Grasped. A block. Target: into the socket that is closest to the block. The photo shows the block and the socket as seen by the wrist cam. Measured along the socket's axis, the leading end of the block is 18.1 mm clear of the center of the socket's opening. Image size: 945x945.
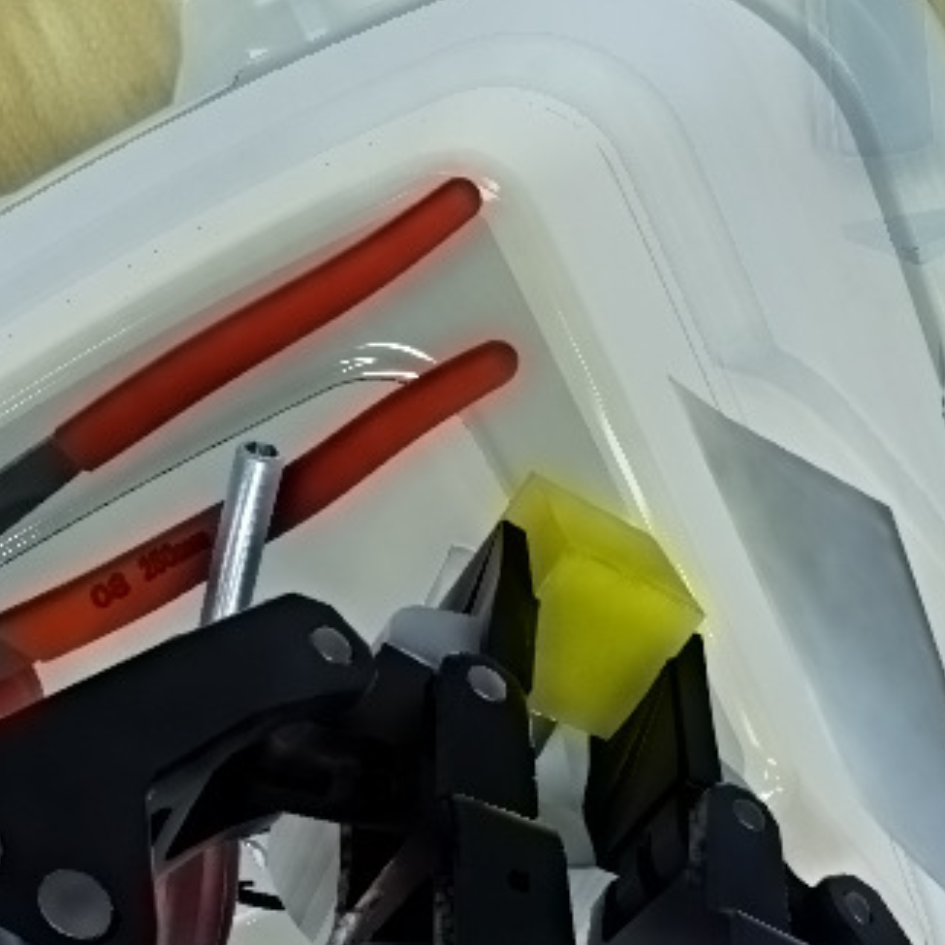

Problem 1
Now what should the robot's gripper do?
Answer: Swing the block's back end 6° left and 3° towards the camera, pivoting on its leading end. Roll it 7° clockwise, as seen from its back end. Move the block 2.0 mm right and 7.3 mm away from the camera. Then slide it straight in.

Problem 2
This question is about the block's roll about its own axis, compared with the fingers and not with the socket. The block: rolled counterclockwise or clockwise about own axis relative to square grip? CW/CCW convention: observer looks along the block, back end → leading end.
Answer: counterclockwise

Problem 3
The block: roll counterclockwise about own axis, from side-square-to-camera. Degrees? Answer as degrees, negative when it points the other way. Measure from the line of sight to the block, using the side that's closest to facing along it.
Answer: 29

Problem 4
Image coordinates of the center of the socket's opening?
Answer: [499, 741]

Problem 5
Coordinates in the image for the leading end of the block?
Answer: [526, 668]

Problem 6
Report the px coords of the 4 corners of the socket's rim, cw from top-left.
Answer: [427, 674], [558, 721], [579, 812], [430, 764]

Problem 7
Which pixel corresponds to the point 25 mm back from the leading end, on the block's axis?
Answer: [616, 541]

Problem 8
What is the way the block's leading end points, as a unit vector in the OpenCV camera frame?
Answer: [-0.57, 0.79, 0.22]

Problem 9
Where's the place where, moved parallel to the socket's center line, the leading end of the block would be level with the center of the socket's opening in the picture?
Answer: [478, 755]
